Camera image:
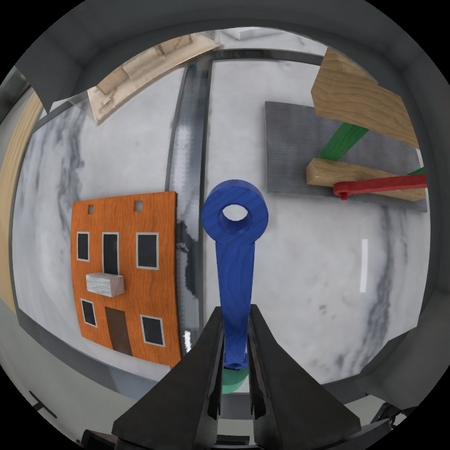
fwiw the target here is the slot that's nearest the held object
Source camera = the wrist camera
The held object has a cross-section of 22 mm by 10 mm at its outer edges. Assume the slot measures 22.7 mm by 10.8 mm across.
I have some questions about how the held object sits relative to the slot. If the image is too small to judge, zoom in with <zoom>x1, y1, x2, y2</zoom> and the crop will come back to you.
<zoom>190, 310, 290, 410</zoom>
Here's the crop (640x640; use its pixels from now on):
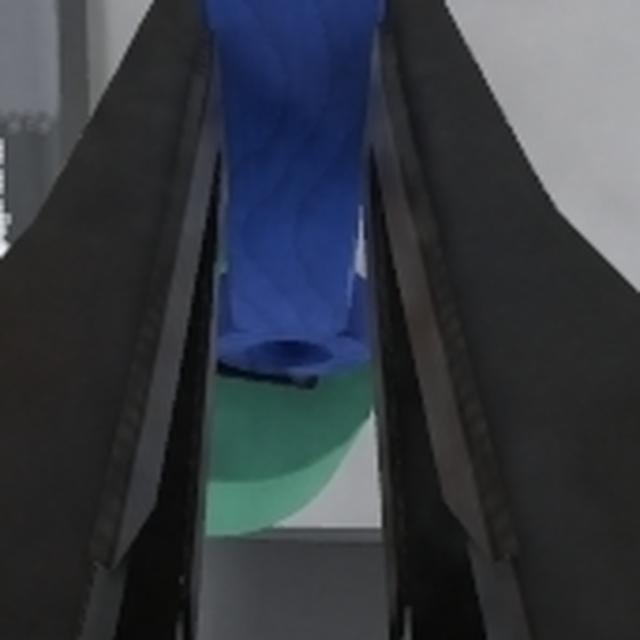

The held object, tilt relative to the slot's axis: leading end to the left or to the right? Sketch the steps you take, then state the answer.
Leading end at (291, 345)
50 mm back along its center line: (293, 201)
If it were straight, that would be at (350, 176)
The difference has a component of 48.9 px to the left
At about 9.32 px/mm, that's 48.9 / 9.32 = 5.2 mm
Its tail end leans asin(5.2 / 50) = 6° that way, so its leading end points to the right
Answer: right

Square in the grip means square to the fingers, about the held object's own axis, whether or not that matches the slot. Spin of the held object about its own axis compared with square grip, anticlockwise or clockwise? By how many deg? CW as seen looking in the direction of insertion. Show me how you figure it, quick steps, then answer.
Across its leading end, its midline runs from (251, 344) to (331, 346)
Square in the fingers, that would run from (251, 345) to (331, 344)
So it's rolled about 3° clockwise
Answer: clockwise, 3°

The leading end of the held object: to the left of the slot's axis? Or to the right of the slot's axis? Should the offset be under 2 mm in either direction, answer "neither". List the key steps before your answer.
Leading end at (291, 345), slot at (231, 340)
Gap along the axis ≈ 3.0 mm
Pushed straight in, it lands at (288, 353)
Its miss has a component of 57.7 px to the right
Scale that way ≈ 7.06 px/mm
Offset = 57.7 / 7.06 = 8.2 mm
Answer: right

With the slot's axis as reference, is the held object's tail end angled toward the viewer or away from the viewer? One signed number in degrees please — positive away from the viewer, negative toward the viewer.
-5
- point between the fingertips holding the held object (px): (293, 10)
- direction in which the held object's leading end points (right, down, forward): [0.04, 0.89, 0.46]
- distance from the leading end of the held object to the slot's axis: 8.2 mm
